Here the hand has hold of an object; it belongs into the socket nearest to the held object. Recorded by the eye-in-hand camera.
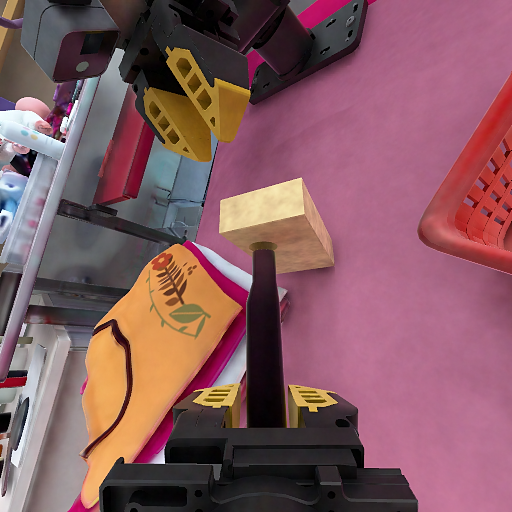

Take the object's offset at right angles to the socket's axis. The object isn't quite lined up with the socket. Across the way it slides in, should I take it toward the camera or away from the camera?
away

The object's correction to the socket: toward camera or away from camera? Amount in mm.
Away from camera, 17 mm.
